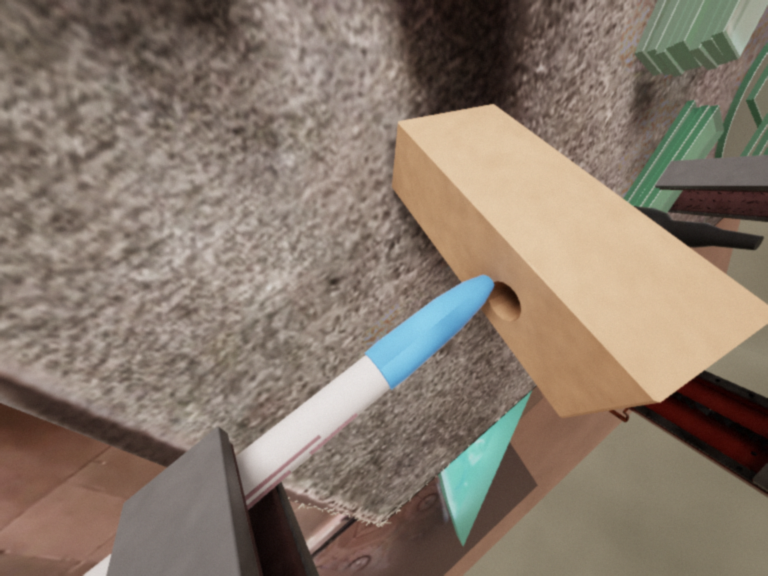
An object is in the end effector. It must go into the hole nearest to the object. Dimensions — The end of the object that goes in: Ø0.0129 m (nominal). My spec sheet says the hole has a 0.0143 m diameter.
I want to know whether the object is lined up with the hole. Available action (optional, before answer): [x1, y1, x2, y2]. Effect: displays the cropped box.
[370, 160, 610, 400]
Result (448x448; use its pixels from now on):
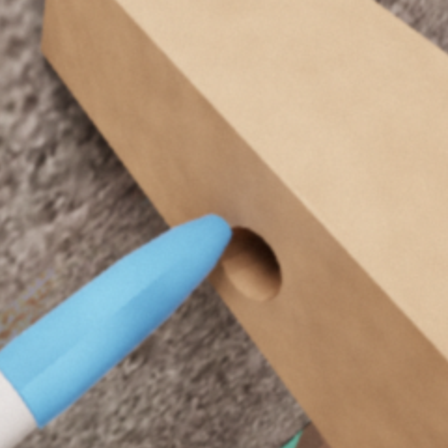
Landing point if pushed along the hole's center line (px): (225, 222)
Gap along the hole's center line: 0.8 mm
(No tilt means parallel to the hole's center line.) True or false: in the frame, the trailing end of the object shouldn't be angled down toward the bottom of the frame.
True
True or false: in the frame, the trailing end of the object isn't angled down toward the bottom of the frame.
False
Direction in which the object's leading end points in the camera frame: [0.78, -0.55, 0.31]
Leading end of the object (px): (222, 224)
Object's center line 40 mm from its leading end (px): (56, 360)
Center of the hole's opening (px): (248, 264)
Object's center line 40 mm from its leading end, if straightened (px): (25, 305)
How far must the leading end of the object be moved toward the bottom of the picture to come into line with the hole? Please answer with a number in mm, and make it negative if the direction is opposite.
8.4
